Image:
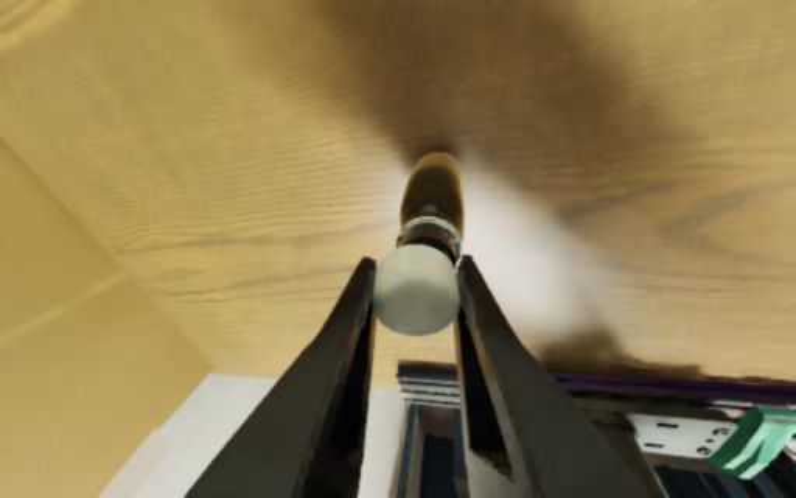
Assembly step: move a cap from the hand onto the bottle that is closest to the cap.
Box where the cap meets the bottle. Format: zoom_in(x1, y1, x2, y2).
zoom_in(340, 190, 500, 350)
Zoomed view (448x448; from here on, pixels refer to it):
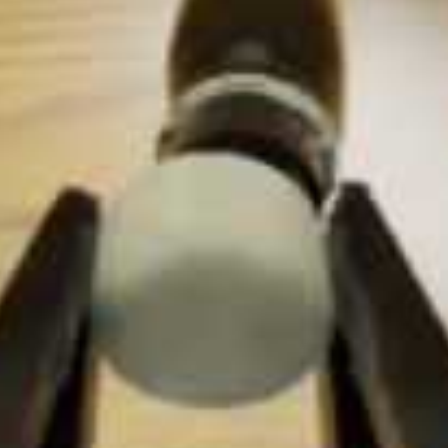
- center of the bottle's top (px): (236, 207)
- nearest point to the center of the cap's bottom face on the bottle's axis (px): (230, 244)
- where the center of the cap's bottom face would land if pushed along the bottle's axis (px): (217, 208)
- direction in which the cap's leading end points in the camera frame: [0.05, -0.54, 0.84]

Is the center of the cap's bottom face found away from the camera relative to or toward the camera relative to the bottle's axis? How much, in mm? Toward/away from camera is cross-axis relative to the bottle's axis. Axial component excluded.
0.9 mm away
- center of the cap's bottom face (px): (209, 245)

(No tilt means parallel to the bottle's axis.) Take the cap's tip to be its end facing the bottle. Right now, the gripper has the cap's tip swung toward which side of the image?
Left

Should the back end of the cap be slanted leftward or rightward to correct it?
It should be slanted leftward.

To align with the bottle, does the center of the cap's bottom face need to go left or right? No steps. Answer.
right
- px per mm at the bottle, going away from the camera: 5.7
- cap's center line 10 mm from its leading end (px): (210, 297)
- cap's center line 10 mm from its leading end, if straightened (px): (198, 295)
